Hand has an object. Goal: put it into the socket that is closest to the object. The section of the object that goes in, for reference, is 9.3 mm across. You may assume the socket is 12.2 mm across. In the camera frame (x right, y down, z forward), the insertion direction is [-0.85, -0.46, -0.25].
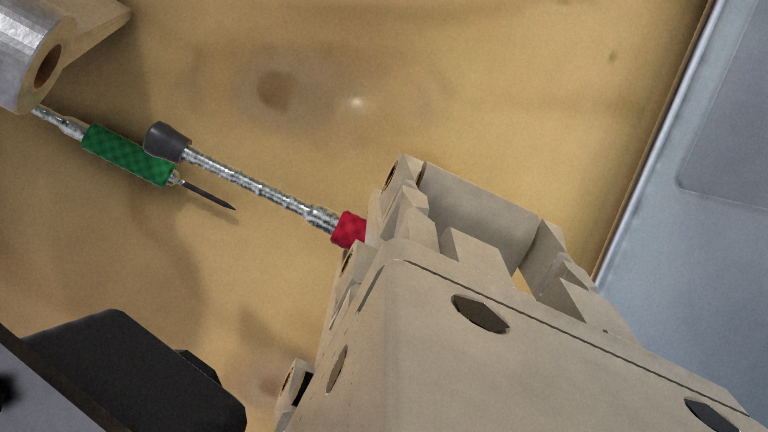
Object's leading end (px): (150, 135)
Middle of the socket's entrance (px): (47, 66)
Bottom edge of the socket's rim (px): (35, 89)
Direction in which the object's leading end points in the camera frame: [-0.90, -0.44, -0.06]
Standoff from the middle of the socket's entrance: 27.3 mm
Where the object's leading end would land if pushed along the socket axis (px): (48, 81)
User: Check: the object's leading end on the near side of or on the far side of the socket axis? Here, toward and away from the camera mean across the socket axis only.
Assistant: Far side
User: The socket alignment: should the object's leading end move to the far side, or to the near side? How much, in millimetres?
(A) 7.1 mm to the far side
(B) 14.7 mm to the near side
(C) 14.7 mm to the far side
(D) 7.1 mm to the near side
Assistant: D
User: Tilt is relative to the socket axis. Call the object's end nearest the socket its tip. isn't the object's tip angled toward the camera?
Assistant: no
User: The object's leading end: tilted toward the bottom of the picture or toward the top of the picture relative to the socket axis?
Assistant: Down
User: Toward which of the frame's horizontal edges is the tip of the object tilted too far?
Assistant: Toward the bottom edge
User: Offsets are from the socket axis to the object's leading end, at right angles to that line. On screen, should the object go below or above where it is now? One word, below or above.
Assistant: above
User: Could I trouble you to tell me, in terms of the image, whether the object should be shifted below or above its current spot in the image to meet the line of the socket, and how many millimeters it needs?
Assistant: Above, 3.2 mm
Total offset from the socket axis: 7.8 mm
